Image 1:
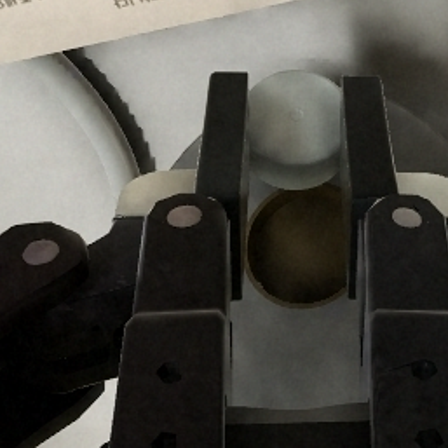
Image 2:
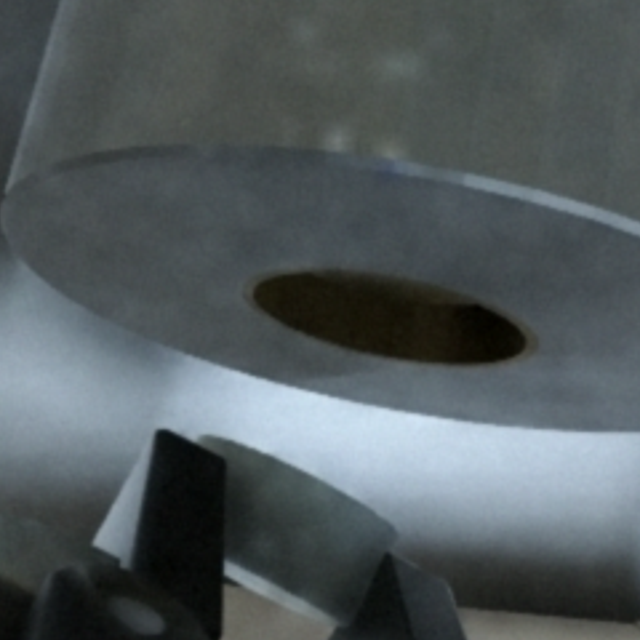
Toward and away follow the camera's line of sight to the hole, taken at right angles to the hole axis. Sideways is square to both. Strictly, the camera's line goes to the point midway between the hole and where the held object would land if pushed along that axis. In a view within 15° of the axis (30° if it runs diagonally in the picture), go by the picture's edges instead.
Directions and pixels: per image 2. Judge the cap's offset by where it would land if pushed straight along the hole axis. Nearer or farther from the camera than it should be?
farther

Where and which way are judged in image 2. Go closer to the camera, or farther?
Closer.

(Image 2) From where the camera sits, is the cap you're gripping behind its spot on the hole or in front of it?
Behind

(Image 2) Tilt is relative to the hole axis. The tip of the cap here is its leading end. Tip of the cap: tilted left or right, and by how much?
Right by 14.0°

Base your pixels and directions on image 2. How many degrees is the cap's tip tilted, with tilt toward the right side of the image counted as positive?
14.0°

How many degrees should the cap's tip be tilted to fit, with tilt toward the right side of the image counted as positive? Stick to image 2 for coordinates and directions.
-14.0°

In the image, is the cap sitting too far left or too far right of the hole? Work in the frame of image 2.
Left

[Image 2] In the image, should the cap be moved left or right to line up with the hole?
Right

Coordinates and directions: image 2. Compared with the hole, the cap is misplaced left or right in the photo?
Left
